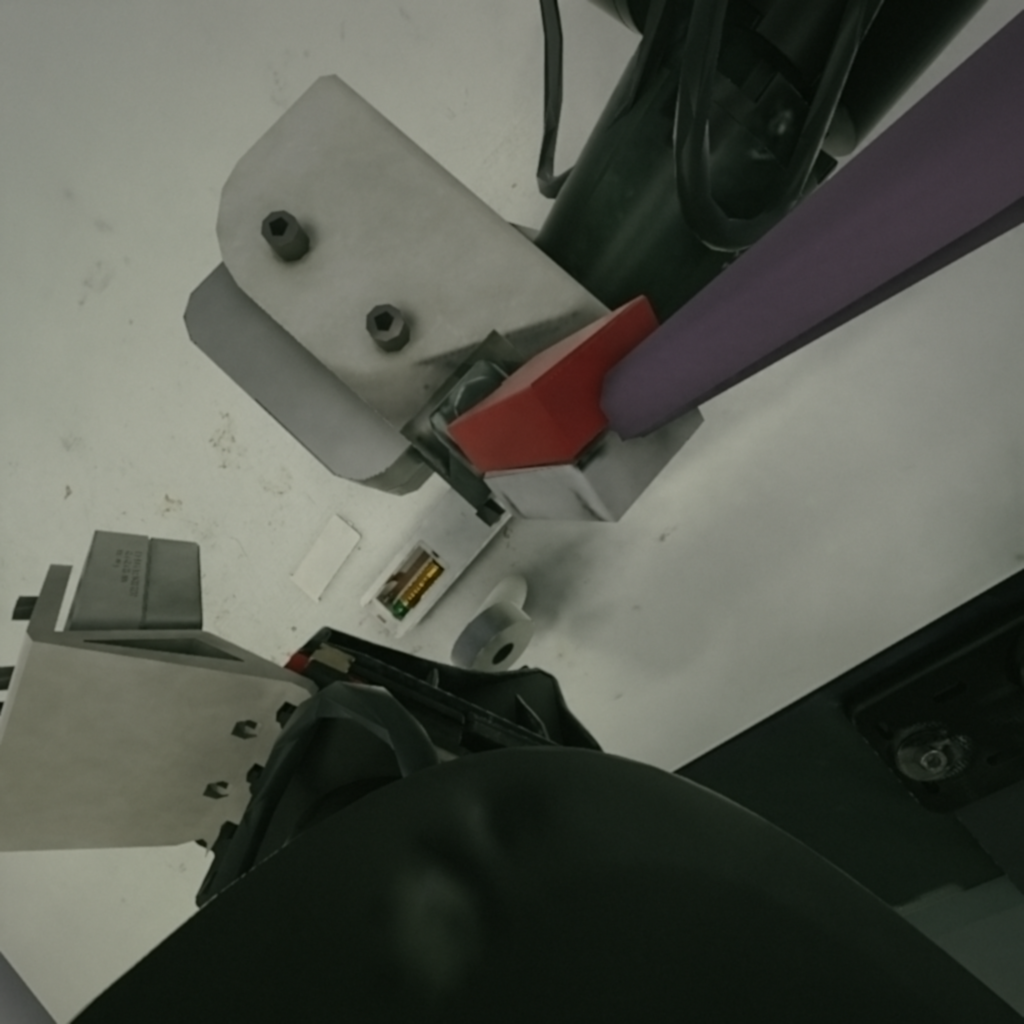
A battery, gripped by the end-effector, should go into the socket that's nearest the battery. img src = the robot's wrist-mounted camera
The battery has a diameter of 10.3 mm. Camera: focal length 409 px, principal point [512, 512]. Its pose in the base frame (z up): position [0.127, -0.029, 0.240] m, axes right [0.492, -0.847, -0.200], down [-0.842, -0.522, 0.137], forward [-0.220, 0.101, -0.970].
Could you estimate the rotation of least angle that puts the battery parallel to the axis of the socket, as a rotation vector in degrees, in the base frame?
[-1, 0, 0]
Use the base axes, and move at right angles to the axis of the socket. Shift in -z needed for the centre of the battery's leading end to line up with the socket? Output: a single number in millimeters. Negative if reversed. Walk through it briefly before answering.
Move right ≈ -0.3 mm, along [0.85, -0.25, -0.47]
Move away from the camera ≈ -9.0 mm, along [-0.53, -0.41, -0.74]
z: -0.3 × -0.47 + -9.0 × -0.74 = 6.8 mm
=> -6.8
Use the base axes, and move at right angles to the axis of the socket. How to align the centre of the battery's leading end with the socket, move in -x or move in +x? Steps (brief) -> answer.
Move right ≈ -0.3 mm, along [0.85, -0.25, -0.47]
Move away from the camera ≈ -9.0 mm, along [-0.53, -0.41, -0.74]
x: -0.3 × 0.85 + -9.0 × -0.53 = 4.5 mm
=> +x
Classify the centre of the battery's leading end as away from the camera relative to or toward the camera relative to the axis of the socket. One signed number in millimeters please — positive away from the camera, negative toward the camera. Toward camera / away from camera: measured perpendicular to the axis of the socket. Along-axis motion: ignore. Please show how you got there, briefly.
Leading end at [518, 670], socket at [503, 653]
Gap along the axis ≈ 8.4 mm
Pushed straight in, it lands at [507, 658]
Its miss has a component of 6.4 px away from the camera
Scale that way ≈ 0.72 px/mm
Offset = 6.4 / 0.72 = 8.9 mm
=> 8.9
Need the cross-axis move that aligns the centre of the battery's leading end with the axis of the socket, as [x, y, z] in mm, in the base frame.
[4.5, 3.7, 6.8]
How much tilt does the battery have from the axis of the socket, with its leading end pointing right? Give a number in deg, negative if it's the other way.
-1
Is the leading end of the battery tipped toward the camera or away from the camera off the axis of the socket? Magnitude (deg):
toward, 1 deg
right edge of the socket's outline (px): [513, 643]
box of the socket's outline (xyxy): [492, 642, 513, 664]
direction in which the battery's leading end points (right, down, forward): [-0.66, -0.52, 0.54]
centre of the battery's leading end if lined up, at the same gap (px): [513, 666]
